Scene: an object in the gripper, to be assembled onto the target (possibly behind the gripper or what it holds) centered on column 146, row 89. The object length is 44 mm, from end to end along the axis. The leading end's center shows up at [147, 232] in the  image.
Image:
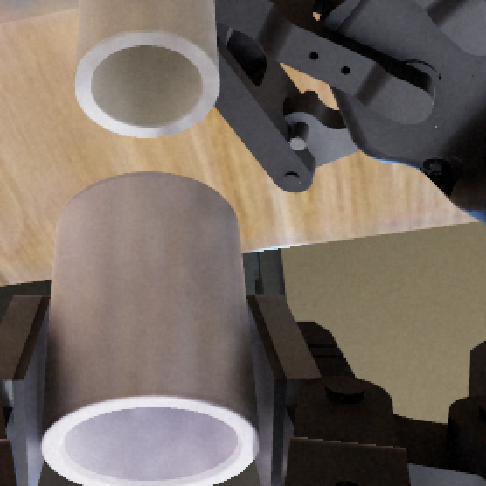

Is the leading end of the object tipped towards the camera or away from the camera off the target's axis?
away
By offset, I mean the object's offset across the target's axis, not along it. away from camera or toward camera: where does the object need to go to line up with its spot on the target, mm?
toward camera, 16.4 mm
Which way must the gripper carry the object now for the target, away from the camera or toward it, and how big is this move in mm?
Toward the camera, 16.4 mm.
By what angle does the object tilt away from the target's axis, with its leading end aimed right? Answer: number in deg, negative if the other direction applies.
-1
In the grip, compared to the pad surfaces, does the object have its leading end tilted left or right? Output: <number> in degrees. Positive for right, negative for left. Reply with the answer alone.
-1
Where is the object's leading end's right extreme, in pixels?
[238, 231]
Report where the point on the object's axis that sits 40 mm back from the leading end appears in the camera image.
[150, 429]
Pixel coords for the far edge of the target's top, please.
[146, 139]
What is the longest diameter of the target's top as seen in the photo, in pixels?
145 px
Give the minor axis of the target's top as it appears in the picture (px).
104 px
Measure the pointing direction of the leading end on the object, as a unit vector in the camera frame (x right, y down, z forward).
[-0.02, -0.78, 0.63]
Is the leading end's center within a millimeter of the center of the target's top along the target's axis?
no
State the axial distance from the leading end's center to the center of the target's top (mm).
20.6 mm
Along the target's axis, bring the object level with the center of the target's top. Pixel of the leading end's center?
[147, 149]
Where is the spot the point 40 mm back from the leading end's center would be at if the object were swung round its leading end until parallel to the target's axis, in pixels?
[146, 435]
